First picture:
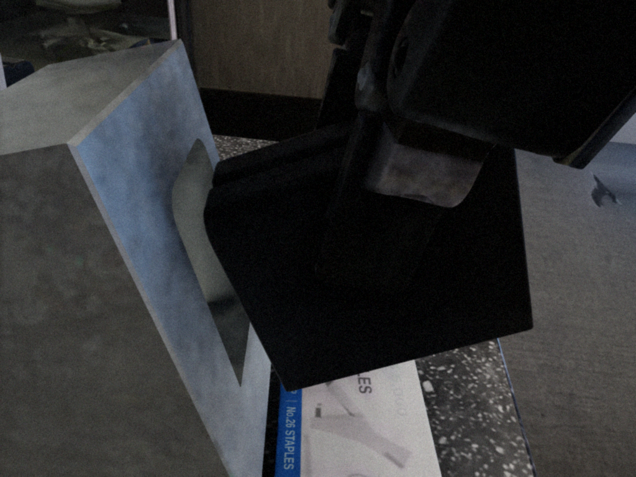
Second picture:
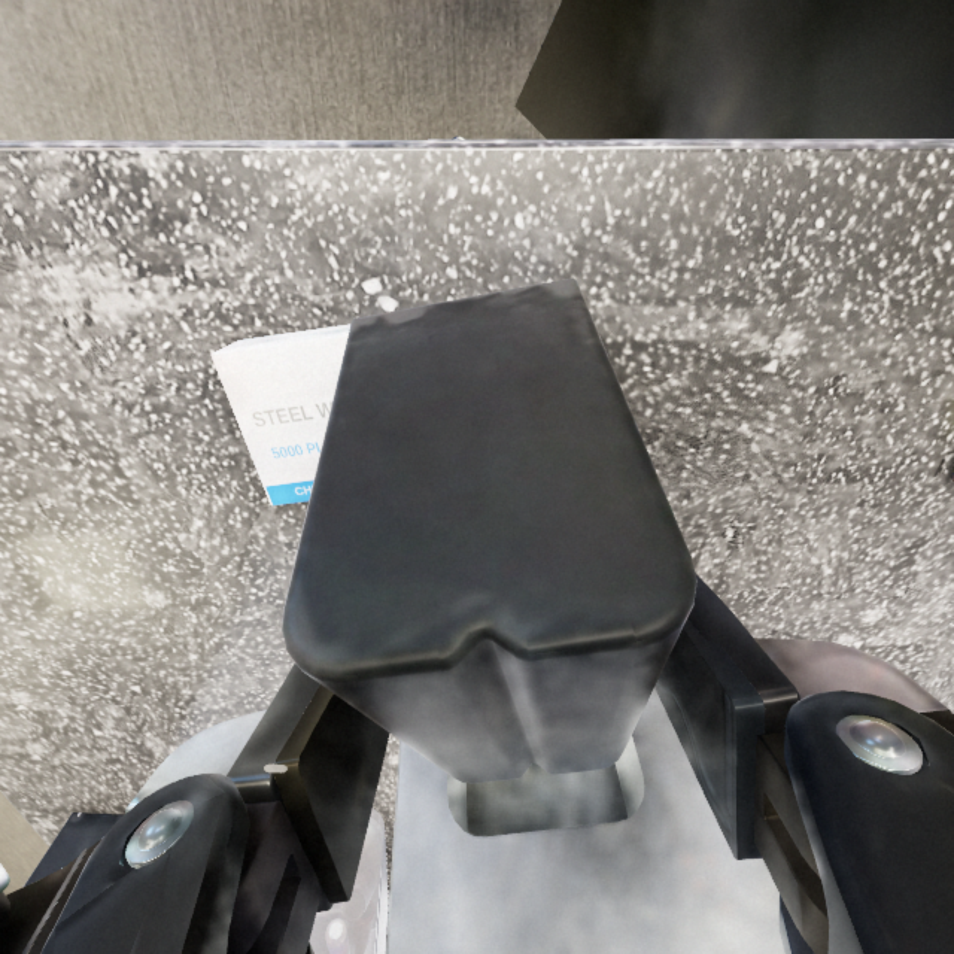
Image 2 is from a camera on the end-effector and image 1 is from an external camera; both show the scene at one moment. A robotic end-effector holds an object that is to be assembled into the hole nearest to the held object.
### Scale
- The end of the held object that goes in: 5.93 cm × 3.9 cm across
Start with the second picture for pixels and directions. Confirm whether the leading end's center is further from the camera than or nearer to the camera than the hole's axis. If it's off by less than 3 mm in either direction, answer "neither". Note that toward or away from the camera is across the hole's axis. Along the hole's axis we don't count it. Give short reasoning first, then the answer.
The second picture: leading end at [519, 633], hole at [529, 673]
The first picture: leading end at [249, 273], hole at [220, 258]
Let g be the gap along the axis, d the offset away from the second picture's camera, and s the offset to the right in the second picture
s ≈ -1.3 mm
In the second picture it looks 9.1 mm out along the axis: 0.4 g + 0.92 d + 0.01 s = 9.1
In the first picture it looks 7.3 mm out along the axis: 0.96 g + 0.14 d - 0.24 s = 7.3
Solving: g = 6.2 mm, d = 7.2 mm
So: further
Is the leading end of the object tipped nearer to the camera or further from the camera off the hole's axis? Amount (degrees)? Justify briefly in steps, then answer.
If it were straight, the object would be seen about 28° from end-on
It's seen about 21° from end-on
Its back end leans 28 - 21 = 7° nearer to the camera, so its leading end points further from the camera
So: further, 7°
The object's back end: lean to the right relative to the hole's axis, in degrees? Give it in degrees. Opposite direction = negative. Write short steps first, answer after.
Leading end at [519, 633]
50 mm back along its center line: [492, 515]
If it were straight, that would be at [502, 484]
The difference has a component of 12.5 px to the left
At about 6.15 px/mm, that's 12.5 / 6.15 = 2.0 mm
Its back end leans asin(2.0 / 50) = 2° that way, so its leading end points to the right
So: -2
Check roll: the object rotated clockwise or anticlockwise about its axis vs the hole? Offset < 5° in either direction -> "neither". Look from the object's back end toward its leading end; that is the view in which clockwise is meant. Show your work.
Across its leading end, its midline runs from [440, 642] to [600, 623]
Matched to the hole, that would run from [440, 643] to [600, 622]
So it's rolled about 1° clockwise
So: neither
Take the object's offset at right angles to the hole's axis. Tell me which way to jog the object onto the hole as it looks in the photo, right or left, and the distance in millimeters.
Right, 1.3 millimeters
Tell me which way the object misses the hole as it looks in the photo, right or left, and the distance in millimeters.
Left, 1.3 millimeters
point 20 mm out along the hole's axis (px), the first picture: [291, 247]
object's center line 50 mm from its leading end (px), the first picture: [420, 223]
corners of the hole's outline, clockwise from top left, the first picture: [200, 130], [254, 295], [240, 388], [165, 198]
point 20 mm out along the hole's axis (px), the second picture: [525, 632]
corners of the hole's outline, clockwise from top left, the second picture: [446, 578], [583, 562], [656, 820], [447, 840]
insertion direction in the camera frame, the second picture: [0.12, 0.73, 0.67]
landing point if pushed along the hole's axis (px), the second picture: [520, 645]
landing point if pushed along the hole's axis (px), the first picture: [228, 277]
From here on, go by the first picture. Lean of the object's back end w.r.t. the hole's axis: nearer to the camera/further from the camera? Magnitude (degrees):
nearer, 2°
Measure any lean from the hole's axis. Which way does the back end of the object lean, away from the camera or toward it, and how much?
Toward the camera, 2 degrees.
